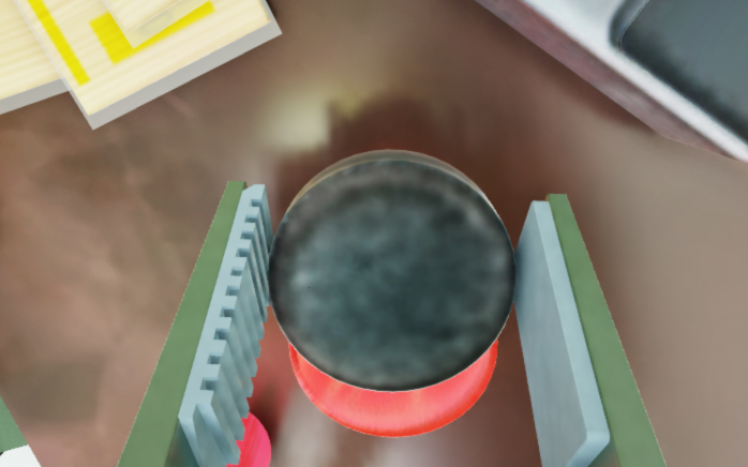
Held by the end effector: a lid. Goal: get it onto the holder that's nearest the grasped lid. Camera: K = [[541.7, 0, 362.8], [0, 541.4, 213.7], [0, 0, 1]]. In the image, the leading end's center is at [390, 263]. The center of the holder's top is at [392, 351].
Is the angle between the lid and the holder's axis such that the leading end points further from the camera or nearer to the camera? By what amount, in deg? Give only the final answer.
1.0° further

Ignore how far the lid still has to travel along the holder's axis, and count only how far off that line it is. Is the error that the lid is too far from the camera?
No

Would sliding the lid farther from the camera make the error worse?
No

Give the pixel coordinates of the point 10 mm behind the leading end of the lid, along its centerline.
[390, 281]

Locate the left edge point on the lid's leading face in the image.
[275, 264]

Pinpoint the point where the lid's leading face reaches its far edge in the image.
[391, 365]

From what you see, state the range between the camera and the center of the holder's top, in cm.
13.5 cm

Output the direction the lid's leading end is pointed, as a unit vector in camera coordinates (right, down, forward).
[0.04, -0.28, 0.96]

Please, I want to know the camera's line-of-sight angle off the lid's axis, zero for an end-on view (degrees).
21.3

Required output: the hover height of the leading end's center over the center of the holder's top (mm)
1

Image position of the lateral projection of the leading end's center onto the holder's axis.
[392, 353]

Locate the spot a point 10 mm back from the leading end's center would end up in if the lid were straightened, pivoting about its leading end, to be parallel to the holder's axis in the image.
[390, 281]

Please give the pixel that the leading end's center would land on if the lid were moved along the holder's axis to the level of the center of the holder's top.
[390, 261]

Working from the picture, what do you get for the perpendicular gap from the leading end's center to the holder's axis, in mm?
23
